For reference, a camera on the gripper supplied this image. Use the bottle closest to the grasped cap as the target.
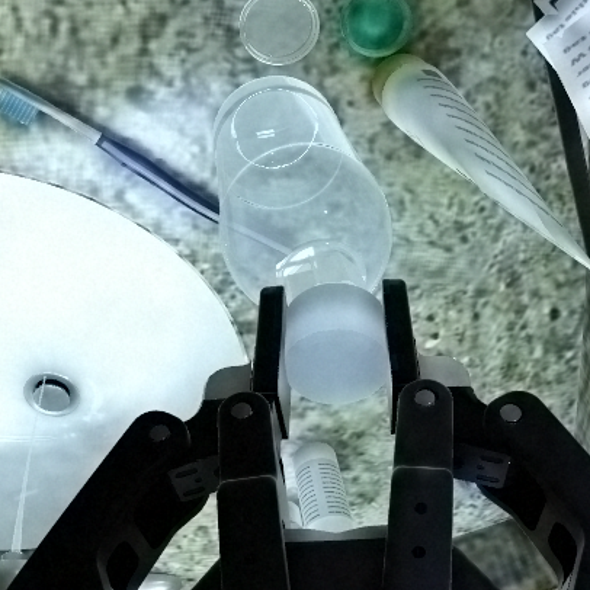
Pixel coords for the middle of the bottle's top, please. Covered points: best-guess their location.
(332, 314)
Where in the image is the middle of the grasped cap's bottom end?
(335, 323)
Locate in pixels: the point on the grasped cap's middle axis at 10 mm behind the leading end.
(335, 347)
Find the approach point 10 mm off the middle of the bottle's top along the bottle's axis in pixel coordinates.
(339, 335)
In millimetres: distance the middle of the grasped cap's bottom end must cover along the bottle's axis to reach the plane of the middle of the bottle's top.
4.3 mm
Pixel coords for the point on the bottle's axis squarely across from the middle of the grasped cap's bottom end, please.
(335, 323)
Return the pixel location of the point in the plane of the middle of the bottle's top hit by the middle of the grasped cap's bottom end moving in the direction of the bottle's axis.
(332, 314)
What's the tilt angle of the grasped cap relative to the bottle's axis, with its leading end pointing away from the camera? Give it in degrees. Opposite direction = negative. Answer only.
-2
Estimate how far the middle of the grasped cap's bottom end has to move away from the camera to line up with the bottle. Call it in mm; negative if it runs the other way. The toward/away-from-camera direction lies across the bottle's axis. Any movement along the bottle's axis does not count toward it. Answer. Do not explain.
0.0
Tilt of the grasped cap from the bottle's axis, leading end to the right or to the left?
Right
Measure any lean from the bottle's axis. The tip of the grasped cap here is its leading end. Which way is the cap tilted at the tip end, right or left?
Right
